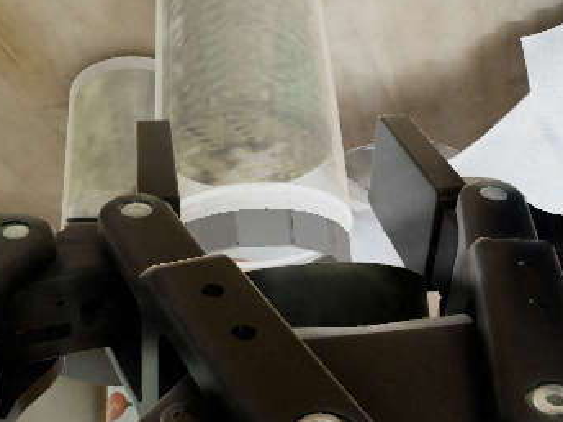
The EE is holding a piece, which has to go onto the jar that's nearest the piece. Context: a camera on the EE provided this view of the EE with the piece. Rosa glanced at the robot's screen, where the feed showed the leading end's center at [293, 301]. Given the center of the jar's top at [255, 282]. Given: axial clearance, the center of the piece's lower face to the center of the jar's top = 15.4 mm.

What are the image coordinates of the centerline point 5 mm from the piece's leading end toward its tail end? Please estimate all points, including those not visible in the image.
[295, 327]

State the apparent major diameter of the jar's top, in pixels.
191 px

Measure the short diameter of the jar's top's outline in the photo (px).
68 px

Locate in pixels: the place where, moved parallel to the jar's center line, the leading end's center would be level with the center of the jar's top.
[286, 228]

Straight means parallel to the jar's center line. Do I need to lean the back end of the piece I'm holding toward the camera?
Yes.

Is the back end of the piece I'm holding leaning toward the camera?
No.

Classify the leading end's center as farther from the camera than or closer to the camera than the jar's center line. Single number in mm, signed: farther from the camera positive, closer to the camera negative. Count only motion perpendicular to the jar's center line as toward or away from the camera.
-28.5

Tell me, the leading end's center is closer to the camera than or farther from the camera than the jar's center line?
closer
